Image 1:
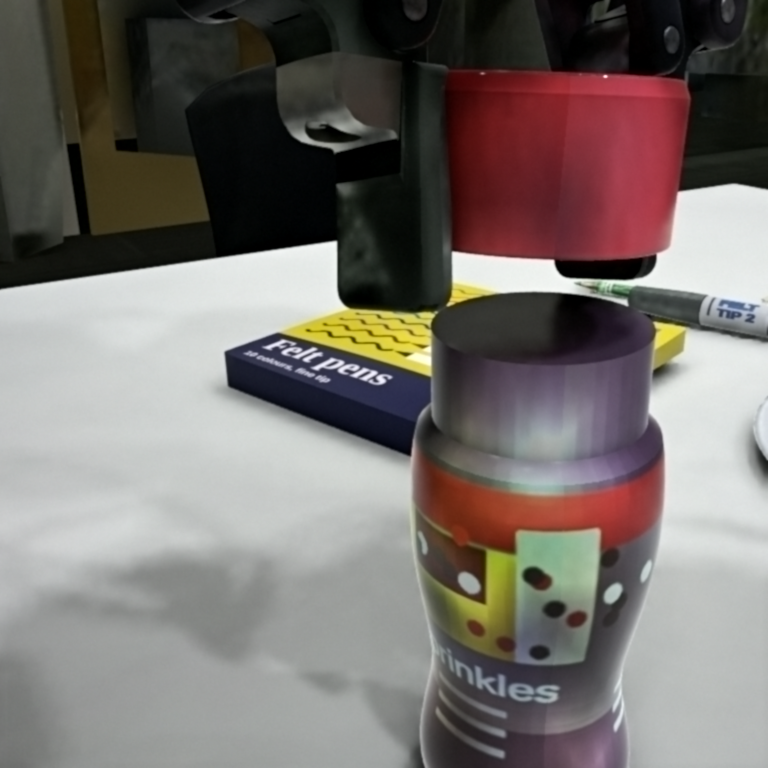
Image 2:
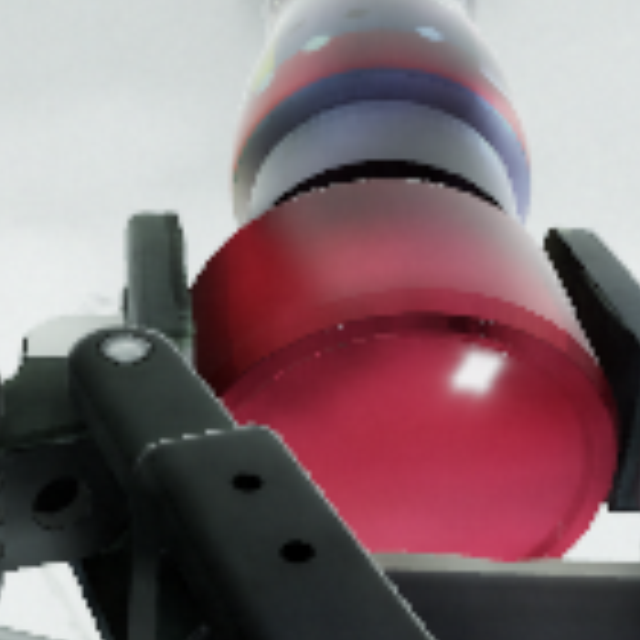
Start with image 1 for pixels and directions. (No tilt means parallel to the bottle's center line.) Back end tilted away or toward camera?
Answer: away
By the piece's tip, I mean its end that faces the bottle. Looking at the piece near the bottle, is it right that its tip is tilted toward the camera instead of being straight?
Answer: Yes
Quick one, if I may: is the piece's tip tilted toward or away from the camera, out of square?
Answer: Toward
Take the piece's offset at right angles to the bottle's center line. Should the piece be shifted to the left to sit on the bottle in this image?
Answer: No
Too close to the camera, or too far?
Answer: Too close.
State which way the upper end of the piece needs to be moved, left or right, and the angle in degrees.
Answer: Left, 2.3 degrees
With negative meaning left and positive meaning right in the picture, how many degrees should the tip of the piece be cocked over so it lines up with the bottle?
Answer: 2.3°
